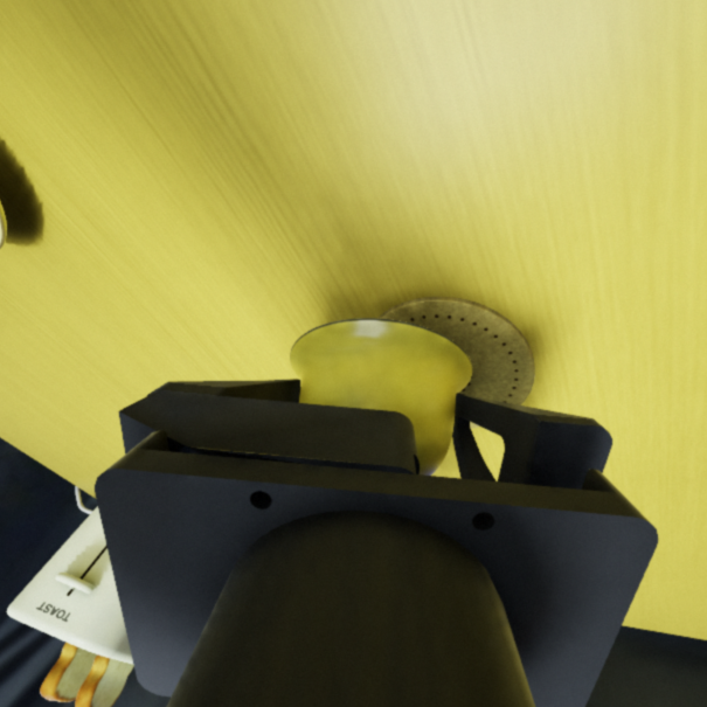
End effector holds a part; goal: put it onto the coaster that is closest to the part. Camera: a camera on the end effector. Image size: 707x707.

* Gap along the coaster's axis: 18.0 mm
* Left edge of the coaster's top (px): (358, 354)
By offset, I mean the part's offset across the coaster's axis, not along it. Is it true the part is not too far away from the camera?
Yes
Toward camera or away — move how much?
9.2 mm away from the camera.
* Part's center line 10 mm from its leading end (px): (378, 389)
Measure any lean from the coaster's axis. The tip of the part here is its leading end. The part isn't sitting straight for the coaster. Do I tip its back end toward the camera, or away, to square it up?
Toward
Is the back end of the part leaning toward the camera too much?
No
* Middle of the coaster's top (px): (440, 375)
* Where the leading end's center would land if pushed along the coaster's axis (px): (387, 349)
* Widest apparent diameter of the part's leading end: 181 px
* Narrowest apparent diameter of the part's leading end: 87 px
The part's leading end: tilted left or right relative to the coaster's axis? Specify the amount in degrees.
11.5° left
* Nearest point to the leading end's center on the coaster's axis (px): (436, 399)
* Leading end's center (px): (379, 371)
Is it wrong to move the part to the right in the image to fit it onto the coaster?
No
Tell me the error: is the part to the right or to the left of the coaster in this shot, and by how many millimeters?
To the left, 31.6 millimeters
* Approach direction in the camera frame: [0.27, -0.61, 0.74]
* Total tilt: 20.9°
